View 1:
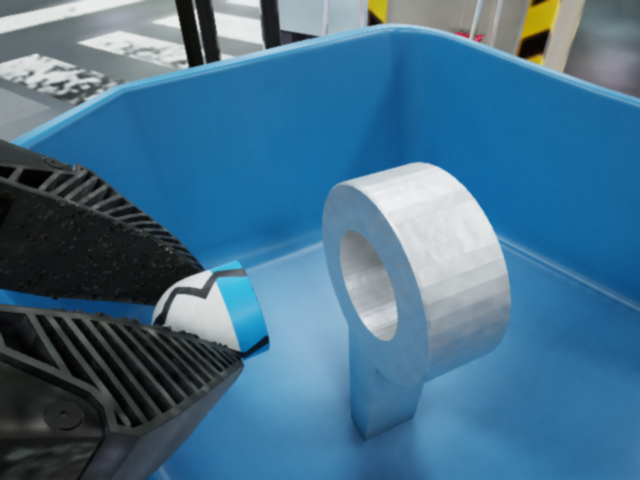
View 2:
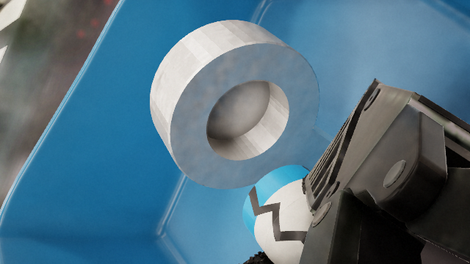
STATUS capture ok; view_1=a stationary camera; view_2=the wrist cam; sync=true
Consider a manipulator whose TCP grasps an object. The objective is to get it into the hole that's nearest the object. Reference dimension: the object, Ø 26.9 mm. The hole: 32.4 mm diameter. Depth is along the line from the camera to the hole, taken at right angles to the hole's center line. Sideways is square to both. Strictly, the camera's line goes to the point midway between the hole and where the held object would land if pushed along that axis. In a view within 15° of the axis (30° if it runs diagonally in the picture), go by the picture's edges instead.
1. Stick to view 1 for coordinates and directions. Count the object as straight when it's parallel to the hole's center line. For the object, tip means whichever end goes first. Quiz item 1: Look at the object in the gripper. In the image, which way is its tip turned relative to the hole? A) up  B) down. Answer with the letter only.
A

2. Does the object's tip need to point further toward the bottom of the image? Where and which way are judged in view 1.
Yes

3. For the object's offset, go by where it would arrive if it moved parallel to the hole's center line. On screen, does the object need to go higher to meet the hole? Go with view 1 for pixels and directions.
No

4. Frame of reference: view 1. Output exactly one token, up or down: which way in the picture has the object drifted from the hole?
up

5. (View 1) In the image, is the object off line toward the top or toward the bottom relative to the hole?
Toward the top

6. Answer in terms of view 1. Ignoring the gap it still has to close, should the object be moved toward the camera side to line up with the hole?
Yes
